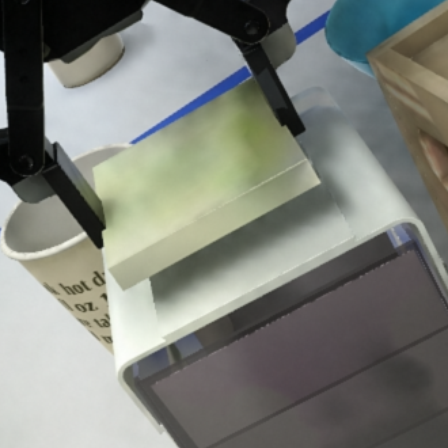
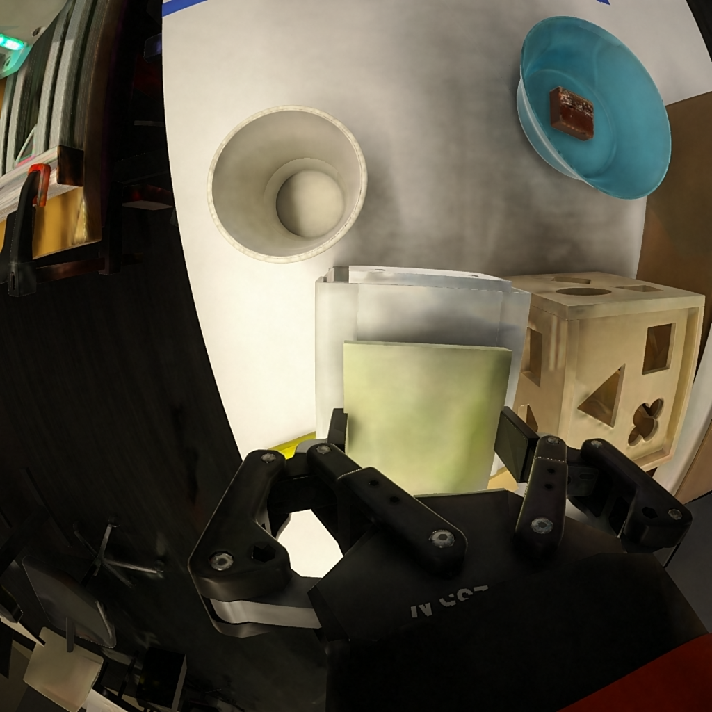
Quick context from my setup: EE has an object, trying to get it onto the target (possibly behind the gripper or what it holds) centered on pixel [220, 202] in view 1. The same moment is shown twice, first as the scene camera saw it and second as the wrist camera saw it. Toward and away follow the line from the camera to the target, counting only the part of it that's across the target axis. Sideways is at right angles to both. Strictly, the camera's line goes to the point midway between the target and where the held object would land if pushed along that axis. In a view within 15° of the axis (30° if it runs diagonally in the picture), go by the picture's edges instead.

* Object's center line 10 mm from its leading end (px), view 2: (425, 431)
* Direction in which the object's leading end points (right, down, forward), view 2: [0.00, -0.29, 0.96]
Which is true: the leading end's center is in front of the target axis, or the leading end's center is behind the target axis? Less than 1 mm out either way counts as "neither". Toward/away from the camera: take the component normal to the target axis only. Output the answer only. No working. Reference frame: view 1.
In front
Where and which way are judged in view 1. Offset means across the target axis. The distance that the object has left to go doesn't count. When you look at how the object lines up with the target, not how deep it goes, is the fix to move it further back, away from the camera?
Yes
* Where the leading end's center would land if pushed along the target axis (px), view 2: (416, 407)
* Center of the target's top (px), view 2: (421, 391)
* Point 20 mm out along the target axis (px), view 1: (195, 162)
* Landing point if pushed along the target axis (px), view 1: (220, 216)
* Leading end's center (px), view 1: (201, 185)
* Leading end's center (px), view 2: (422, 421)
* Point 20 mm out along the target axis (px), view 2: (429, 408)
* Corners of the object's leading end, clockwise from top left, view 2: (344, 339), (504, 341), (480, 483), (345, 488)
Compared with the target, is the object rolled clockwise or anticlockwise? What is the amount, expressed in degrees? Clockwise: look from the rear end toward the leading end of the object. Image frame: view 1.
1 degree anticlockwise
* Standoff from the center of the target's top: 1.57 cm
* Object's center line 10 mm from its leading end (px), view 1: (187, 164)
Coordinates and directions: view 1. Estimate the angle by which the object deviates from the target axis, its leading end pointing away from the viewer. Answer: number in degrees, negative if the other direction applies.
-1
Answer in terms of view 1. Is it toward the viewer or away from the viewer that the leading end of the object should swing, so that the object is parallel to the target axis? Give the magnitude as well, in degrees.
1 degree away
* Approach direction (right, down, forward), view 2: [-0.02, -0.31, 0.95]
